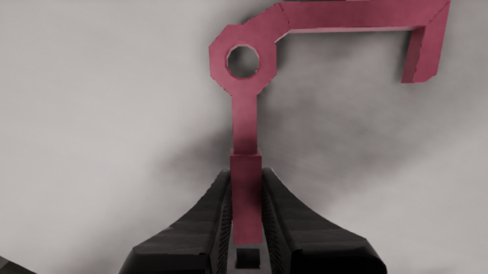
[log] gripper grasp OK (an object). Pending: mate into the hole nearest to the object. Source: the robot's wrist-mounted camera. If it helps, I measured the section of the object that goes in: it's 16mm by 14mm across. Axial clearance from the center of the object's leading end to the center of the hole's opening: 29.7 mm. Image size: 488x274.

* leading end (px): (247, 235)
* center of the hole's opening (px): (247, 258)
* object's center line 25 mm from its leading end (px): (246, 197)
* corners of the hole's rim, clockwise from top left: (236, 248), (259, 248), (260, 268), (234, 268)
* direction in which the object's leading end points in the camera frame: [0.03, 0.97, 0.24]
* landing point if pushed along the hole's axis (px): (248, 268)
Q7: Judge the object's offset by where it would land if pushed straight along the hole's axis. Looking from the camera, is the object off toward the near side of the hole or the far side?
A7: Near side
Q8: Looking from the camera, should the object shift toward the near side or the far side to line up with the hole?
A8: Far side
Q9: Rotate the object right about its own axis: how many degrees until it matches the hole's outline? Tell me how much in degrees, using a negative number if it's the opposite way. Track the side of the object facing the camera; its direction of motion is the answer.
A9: -3
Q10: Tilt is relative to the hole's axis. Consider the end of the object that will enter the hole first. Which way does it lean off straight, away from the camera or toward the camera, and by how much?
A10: Toward the camera, 10°
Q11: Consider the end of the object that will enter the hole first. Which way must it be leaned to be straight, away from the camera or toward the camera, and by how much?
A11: Away from the camera, 10°
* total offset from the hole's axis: 7.5 mm
